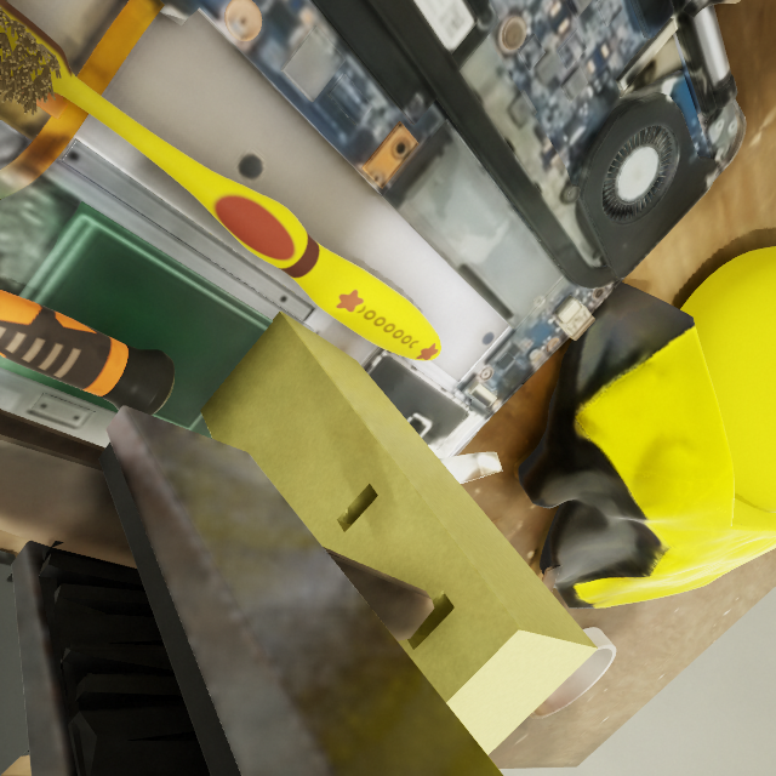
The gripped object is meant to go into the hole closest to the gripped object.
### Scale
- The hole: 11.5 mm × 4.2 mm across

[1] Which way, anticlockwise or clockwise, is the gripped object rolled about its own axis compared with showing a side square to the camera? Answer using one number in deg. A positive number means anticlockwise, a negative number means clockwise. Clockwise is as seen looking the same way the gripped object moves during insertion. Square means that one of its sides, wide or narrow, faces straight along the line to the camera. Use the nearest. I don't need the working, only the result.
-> -30

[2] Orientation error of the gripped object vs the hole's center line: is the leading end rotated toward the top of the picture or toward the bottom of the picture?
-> Down

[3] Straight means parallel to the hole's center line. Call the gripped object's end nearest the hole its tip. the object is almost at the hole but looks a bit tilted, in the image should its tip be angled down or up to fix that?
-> its tip should be angled up.

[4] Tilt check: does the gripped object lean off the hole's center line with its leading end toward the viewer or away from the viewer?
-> Toward

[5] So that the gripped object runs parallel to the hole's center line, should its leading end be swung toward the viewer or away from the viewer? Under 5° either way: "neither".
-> Away

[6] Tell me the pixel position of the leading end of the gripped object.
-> (419, 619)

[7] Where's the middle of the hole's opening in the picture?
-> (428, 620)

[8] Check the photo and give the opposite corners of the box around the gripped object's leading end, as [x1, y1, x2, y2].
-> [401, 595, 438, 642]

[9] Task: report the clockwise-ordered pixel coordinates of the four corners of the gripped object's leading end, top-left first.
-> (432, 595), (438, 604), (407, 642), (401, 633)

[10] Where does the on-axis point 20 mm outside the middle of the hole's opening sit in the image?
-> (361, 606)

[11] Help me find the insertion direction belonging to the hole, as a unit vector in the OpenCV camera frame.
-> [0.59, 0.39, 0.70]

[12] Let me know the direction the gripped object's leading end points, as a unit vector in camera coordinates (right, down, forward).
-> [0.67, 0.45, 0.59]

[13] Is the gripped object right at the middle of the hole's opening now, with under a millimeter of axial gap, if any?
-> No

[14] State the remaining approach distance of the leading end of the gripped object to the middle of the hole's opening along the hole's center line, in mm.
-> 3.7 mm

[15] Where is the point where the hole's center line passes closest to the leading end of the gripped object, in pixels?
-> (417, 617)

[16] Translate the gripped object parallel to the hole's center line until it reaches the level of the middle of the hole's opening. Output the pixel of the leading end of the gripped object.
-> (430, 621)
